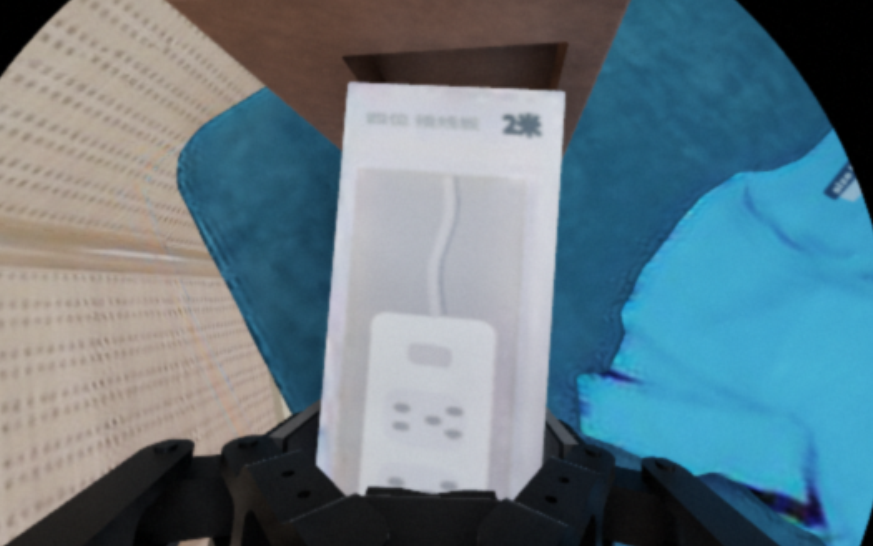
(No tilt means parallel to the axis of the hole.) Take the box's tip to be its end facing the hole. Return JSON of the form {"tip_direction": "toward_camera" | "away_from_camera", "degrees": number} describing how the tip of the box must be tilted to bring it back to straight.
{"tip_direction": "away_from_camera", "degrees": 6.3}

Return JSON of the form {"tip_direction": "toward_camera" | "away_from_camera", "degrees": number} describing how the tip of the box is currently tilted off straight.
{"tip_direction": "toward_camera", "degrees": 6.3}

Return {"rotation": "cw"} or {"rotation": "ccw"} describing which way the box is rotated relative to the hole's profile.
{"rotation": "cw"}

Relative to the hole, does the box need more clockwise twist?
No.

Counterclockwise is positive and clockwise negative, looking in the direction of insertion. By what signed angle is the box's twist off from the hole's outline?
-5.1°
